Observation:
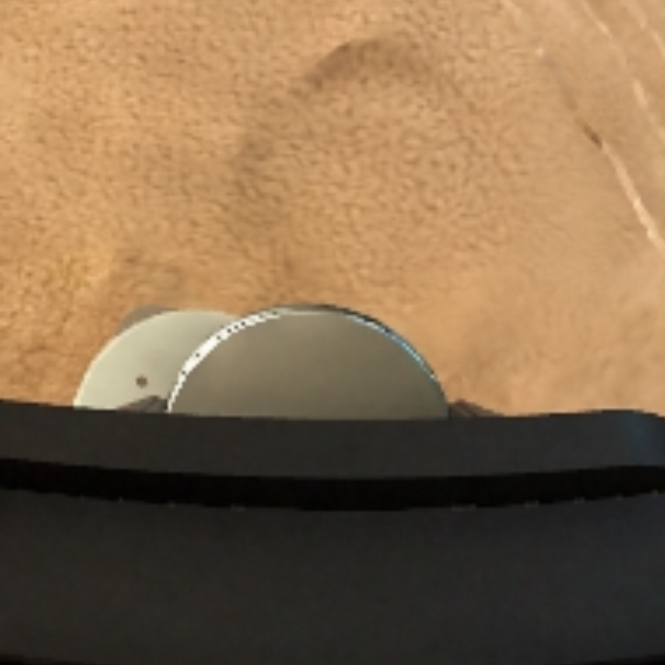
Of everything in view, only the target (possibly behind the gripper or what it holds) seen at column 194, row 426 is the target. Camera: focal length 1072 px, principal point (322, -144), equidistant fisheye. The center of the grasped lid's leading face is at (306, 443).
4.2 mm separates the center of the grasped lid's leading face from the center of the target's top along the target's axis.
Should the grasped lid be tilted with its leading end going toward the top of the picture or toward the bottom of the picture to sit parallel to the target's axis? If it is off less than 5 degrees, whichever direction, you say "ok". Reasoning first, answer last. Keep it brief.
Leading end at (306, 443)
10 mm back along its center line: (307, 450)
If it were straight, that would be at (307, 439)
The difference has a component of 11.4 px toward the bottom of the picture
At about 6.78 px/mm, that's 11.4 / 6.78 = 1.7 mm
Its tail end leans asin(1.7 / 10) = 10° that way, so its leading end points toward the top of the picture
So: down
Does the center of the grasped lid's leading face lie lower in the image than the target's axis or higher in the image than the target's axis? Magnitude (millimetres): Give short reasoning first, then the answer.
Leading end at (306, 443), target at (194, 426)
Gap along the axis ≈ 4.2 mm
Pushed straight on, it lands at (306, 444)
Its miss has a component of 15.2 px toward the bottom of the picture
Scale that way ≈ 6.22 px/mm
Offset = 15.2 / 6.22 = 2.4 mm
So: lower, 2.4 mm
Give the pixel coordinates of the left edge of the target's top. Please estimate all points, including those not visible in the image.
(70, 419)
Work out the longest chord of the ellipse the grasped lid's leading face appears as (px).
292 px
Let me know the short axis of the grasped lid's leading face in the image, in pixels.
274 px
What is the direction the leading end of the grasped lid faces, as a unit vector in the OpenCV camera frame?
[-0.02, 0.42, 0.91]
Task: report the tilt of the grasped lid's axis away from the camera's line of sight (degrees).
6 degrees
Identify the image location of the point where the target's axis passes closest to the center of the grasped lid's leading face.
(192, 424)
